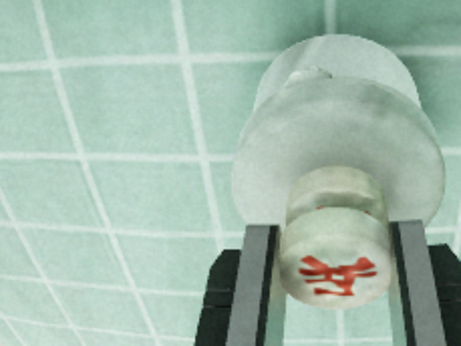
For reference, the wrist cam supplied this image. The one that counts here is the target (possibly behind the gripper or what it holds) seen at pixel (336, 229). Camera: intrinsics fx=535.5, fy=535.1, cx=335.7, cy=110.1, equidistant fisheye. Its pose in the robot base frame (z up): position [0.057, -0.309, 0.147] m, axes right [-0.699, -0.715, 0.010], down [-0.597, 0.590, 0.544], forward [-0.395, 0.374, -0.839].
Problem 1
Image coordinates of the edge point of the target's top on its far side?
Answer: [337, 262]
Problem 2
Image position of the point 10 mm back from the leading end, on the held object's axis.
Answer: [335, 279]
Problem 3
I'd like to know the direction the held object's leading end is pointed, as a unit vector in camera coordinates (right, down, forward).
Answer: [-0.01, -0.56, 0.83]
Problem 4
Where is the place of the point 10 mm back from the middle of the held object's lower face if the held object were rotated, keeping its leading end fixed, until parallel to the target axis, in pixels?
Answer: [335, 278]
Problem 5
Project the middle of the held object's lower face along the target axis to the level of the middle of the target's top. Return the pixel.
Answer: [335, 215]
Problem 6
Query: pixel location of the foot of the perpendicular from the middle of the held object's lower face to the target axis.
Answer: [337, 257]
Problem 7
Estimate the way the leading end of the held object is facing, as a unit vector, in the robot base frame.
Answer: [0.02, -0.01, -1.00]
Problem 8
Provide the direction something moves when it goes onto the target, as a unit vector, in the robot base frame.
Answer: [0.00, 0.00, -1.00]
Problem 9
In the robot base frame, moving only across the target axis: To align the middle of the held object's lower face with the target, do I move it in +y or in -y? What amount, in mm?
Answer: +y, 3 mm
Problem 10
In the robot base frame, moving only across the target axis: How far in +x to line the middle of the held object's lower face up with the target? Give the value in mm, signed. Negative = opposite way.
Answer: -4
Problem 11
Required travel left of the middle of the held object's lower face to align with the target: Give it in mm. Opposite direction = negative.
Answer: 0
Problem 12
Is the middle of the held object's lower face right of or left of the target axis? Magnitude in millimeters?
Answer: 0 mm
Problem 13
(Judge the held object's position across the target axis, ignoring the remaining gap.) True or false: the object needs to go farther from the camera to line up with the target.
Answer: True
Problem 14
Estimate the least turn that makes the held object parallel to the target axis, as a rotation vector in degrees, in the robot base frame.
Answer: [1, 1, 0]
